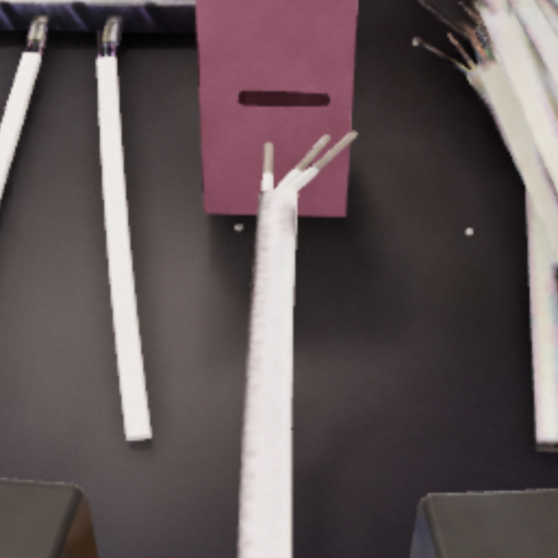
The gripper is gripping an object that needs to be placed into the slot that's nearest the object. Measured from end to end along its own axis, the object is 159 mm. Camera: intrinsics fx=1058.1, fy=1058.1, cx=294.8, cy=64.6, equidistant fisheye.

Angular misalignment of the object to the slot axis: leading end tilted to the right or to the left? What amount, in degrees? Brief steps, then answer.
Leading end at (311, 139)
50 mm back along its center line: (314, 278)
If it were straight, that would be at (310, 278)
The difference has a component of 3.1 px to the right
At about 4.8 px/mm, that's 3.1 / 4.8 = 0.6 mm
Its rear end leans asin(0.6 / 50) = 1° that way, so its leading end points to the left
Final answer: 1° left
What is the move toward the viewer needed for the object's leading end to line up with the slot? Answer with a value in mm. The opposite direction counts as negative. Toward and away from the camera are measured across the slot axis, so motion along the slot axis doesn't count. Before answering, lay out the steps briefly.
Leading end at (311, 139), slot at (284, 99)
Gap along the axis ≈ 31.0 mm
Pushed straight in, it lands at (311, 73)
Its miss has a component of 25.8 px toward the viewer
Scale that way ≈ 3.09 px/mm
Offset = 25.8 / 3.09 = 8.3 mm
Final answer: -8.3
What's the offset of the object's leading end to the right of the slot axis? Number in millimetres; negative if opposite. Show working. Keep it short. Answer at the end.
Leading end at (311, 139), slot at (284, 99)
Gap along the axis ≈ 31.0 mm
Pushed straight in, it lands at (311, 73)
Its miss has a component of 26.5 px to the right
Scale that way ≈ 3.66 px/mm
Offset = 26.5 / 3.66 = 7.2 mm
Final answer: 7.2
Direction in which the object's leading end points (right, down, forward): [0.00, -0.52, 0.85]
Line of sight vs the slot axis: 33°
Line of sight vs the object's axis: 35°
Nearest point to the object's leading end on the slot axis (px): (281, 166)
